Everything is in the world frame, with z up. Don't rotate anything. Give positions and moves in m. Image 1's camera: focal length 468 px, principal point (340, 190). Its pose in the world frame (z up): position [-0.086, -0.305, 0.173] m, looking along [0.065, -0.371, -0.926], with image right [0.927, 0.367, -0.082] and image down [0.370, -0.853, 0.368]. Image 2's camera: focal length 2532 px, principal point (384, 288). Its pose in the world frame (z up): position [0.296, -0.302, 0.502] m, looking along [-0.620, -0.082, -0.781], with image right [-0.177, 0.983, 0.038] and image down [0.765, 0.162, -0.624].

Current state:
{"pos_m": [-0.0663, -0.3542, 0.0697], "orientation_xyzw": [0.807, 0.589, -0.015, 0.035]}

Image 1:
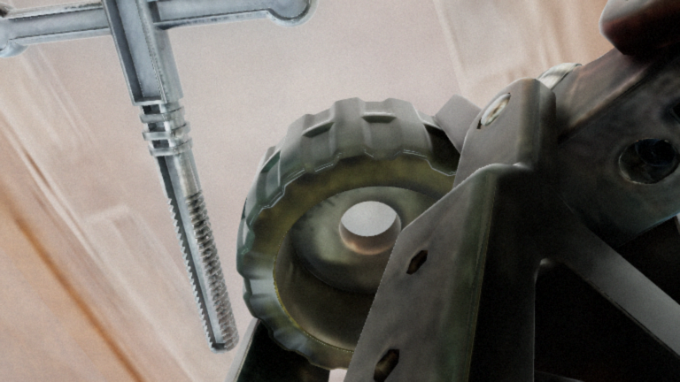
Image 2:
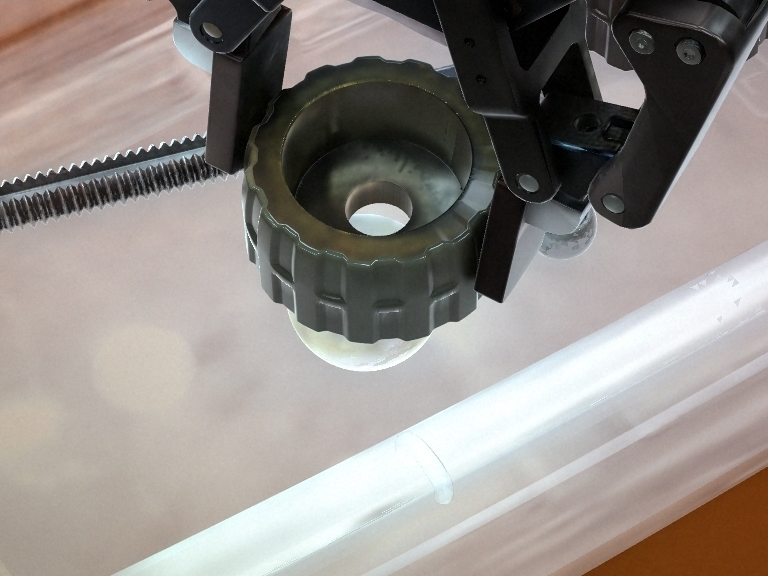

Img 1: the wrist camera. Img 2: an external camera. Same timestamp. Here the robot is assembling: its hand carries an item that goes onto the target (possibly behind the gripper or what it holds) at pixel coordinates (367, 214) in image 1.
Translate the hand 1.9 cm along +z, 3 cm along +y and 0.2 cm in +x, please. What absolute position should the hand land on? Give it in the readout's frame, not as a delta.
[-0.0643, -0.3242, 0.0887]
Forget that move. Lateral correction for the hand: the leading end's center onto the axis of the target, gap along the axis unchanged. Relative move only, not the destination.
[0.0010, -0.0026, 0.0000]
